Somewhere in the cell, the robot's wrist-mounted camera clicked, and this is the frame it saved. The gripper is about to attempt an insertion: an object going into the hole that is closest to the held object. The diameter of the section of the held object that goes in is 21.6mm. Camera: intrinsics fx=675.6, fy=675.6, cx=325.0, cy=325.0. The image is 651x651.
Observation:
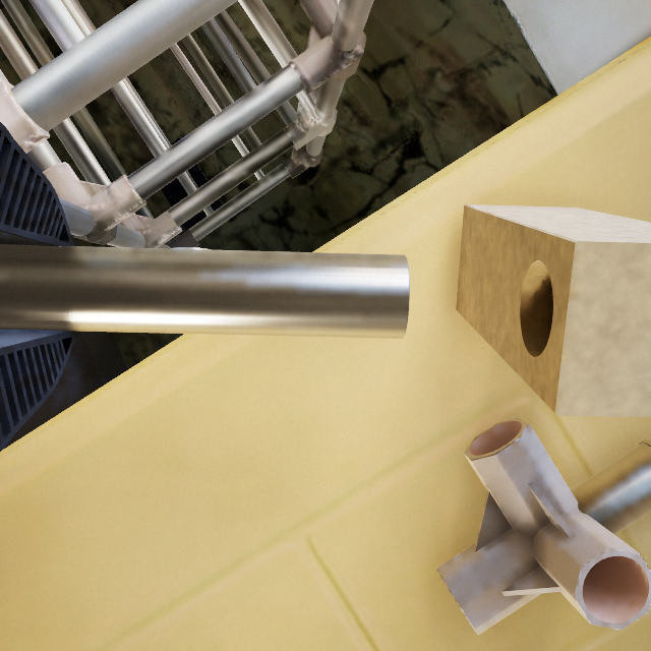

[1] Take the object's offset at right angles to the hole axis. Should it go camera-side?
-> Yes.

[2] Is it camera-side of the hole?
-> No.

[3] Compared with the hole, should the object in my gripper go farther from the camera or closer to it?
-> It should go closer to the camera.

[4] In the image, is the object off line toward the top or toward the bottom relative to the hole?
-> Toward the top

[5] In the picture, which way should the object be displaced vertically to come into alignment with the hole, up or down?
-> Down

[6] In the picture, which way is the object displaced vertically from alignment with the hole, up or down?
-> Up
